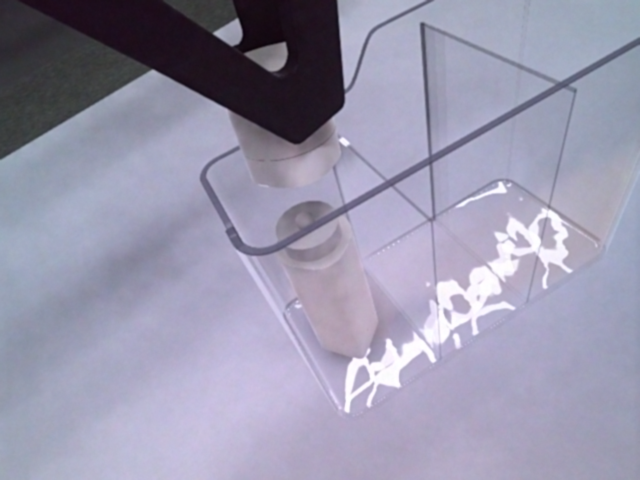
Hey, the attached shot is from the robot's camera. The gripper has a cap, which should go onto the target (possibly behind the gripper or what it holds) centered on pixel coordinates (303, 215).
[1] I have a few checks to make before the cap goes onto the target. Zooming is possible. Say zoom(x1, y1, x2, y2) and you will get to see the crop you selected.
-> zoom(230, 130, 390, 290)
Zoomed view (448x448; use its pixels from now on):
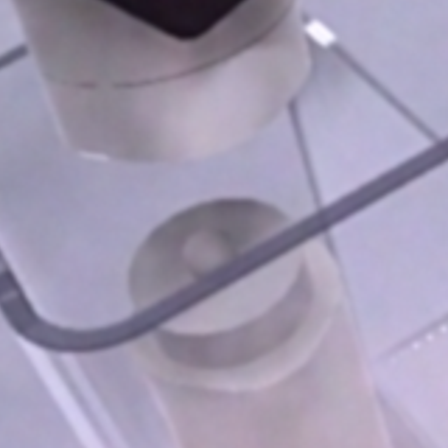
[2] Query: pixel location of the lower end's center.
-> (184, 93)
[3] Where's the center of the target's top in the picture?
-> (204, 238)
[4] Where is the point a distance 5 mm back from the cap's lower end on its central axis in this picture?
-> (170, 45)
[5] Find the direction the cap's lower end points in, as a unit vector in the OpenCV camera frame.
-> [0.22, 0.76, 0.61]
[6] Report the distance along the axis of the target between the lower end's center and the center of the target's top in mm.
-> 17.6 mm
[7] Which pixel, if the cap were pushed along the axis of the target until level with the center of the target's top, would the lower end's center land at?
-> (230, 223)
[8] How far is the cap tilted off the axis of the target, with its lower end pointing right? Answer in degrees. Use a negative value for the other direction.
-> -3
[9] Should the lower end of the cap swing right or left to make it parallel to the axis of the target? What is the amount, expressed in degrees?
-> Right, 3°
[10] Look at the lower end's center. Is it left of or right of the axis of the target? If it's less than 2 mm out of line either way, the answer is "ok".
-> Right
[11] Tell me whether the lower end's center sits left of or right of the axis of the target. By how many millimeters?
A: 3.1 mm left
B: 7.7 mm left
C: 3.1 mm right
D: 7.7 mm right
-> C
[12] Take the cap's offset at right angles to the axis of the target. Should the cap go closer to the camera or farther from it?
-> Closer
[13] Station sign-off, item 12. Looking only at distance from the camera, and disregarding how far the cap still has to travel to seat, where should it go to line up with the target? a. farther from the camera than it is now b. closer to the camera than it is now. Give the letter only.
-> b
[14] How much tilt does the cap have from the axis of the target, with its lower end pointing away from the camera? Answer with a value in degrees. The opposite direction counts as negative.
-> -10
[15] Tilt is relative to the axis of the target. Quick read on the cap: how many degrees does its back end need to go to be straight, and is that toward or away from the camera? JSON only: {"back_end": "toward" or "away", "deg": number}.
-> {"back_end": "toward", "deg": 10}
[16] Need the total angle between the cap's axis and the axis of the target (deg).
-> 11°
